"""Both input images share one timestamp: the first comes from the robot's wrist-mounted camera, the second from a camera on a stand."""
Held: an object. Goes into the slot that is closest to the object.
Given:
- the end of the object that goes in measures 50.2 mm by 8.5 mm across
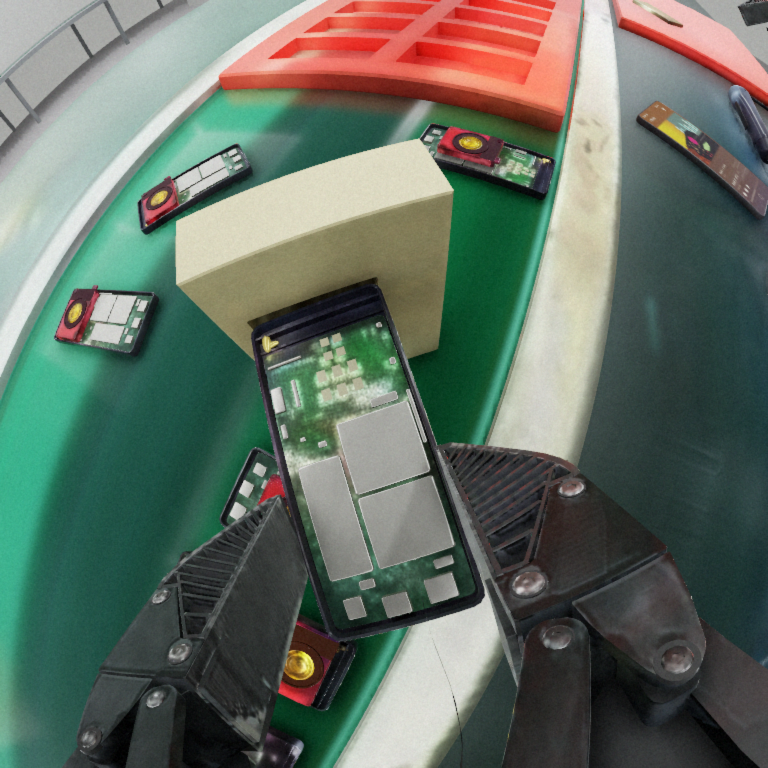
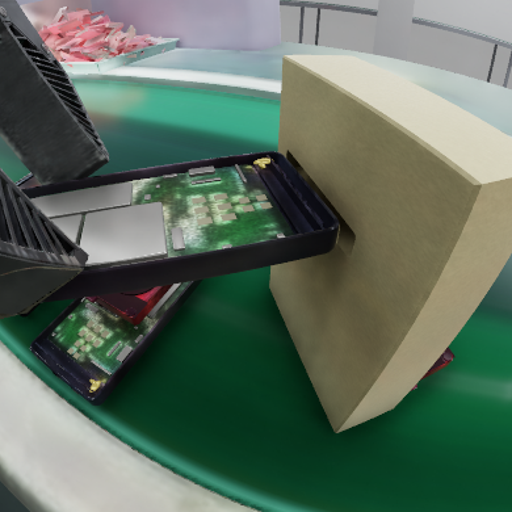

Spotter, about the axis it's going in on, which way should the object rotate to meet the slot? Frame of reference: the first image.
Clockwise
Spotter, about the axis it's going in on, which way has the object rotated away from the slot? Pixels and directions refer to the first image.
Counterclockwise
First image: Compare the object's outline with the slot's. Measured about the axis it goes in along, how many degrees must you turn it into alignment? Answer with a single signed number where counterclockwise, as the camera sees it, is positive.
-3 degrees
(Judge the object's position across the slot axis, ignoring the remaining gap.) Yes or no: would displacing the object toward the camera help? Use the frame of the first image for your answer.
No
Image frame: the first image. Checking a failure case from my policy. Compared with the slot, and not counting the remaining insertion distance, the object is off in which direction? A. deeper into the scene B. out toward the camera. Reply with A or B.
B
